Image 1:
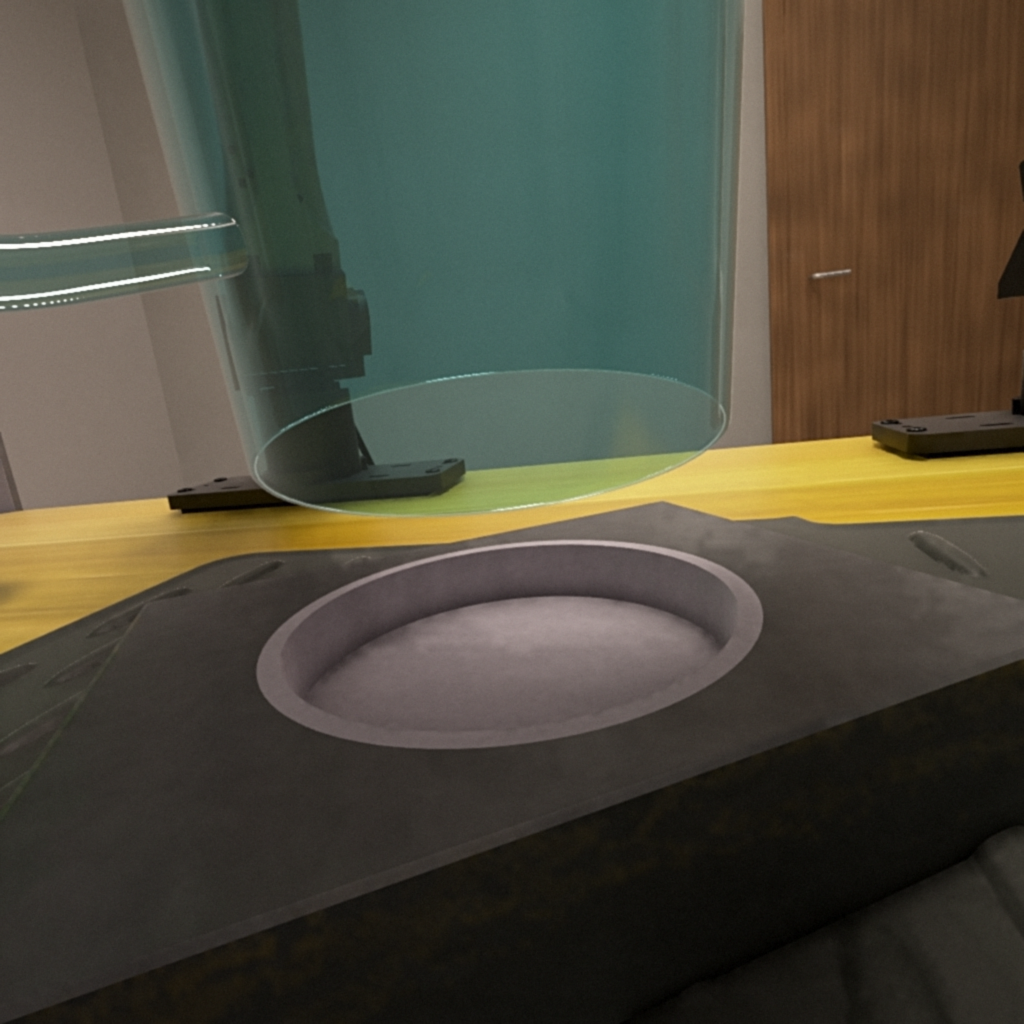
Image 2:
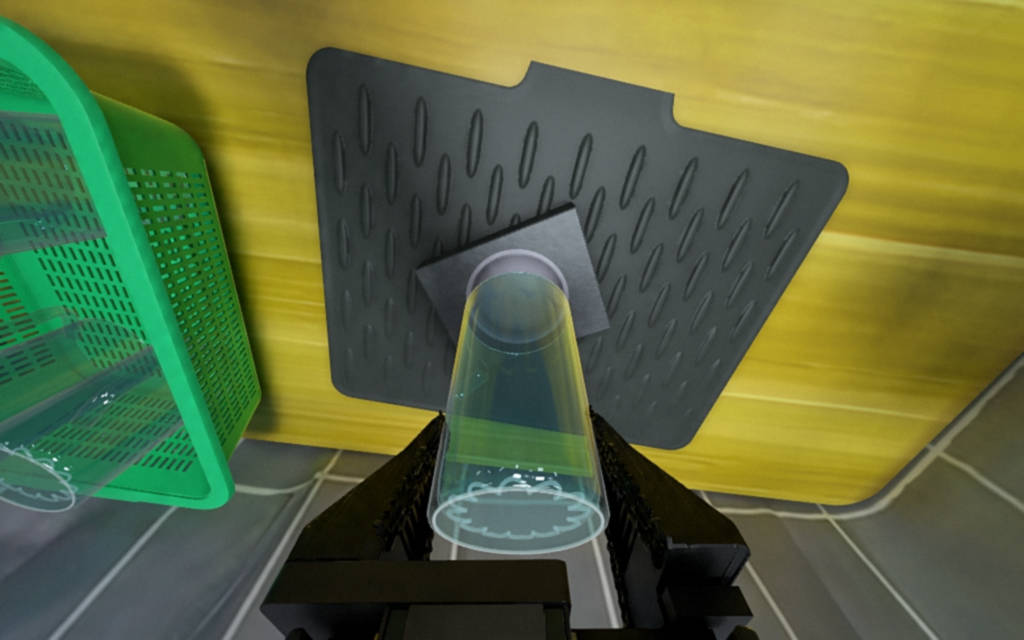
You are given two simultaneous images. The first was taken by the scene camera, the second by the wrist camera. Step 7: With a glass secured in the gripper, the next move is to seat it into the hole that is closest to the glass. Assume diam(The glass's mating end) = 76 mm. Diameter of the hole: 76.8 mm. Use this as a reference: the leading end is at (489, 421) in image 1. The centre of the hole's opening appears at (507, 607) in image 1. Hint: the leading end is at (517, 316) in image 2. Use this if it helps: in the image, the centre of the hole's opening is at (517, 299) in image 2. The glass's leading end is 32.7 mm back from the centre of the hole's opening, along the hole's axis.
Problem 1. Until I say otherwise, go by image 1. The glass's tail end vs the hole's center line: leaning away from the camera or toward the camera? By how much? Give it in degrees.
toward, 12°
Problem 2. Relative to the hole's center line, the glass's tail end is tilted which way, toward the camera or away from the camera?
toward
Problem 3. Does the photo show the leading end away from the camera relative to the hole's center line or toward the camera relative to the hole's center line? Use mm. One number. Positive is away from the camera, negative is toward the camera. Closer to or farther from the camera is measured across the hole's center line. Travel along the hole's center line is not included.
1
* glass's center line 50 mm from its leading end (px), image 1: (448, 59)
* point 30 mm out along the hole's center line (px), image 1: (487, 438)
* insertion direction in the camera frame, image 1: [0.11, 0.97, 0.22]
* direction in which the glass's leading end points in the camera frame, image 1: [0.09, 0.91, 0.41]
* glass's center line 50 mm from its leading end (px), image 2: (517, 368)
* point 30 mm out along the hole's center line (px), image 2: (516, 316)
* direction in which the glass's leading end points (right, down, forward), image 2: [0.01, -0.63, 0.78]
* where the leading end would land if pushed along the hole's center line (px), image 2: (517, 299)
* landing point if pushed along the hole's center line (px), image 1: (511, 605)
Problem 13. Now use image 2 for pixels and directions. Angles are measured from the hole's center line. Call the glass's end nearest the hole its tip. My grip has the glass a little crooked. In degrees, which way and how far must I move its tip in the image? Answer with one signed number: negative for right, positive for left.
-2°
